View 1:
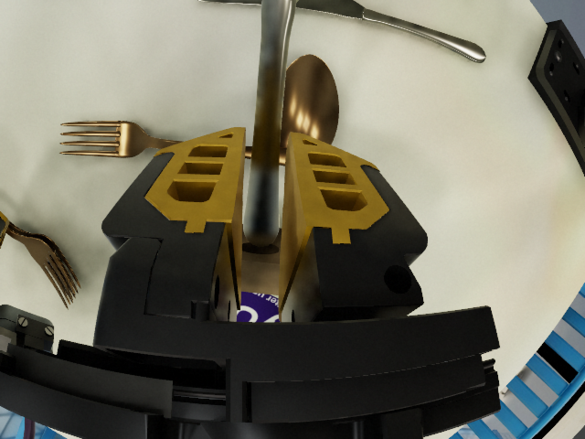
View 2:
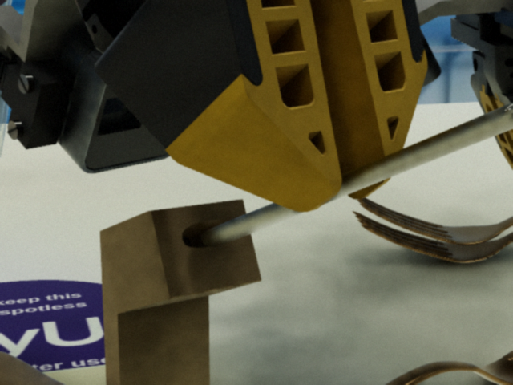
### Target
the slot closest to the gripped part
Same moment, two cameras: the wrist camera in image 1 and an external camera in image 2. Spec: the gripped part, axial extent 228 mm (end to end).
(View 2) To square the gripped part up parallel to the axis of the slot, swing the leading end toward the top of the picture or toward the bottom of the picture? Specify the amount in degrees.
up, 2°
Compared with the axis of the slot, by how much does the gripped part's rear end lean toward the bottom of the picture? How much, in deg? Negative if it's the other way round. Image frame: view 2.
-2
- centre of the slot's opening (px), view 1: [259, 248]
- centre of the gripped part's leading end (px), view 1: [260, 244]
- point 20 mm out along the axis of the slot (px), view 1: [261, 219]
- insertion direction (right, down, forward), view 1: [-0.12, 0.73, 0.67]
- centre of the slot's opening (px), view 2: [209, 233]
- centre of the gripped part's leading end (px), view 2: [212, 238]
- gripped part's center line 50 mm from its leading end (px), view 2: [326, 191]
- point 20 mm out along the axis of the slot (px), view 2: [251, 218]
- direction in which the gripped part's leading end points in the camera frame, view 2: [-0.61, 0.27, 0.74]
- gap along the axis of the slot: 1.0 mm
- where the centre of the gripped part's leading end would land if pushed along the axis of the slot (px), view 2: [210, 239]
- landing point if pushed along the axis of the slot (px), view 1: [259, 245]
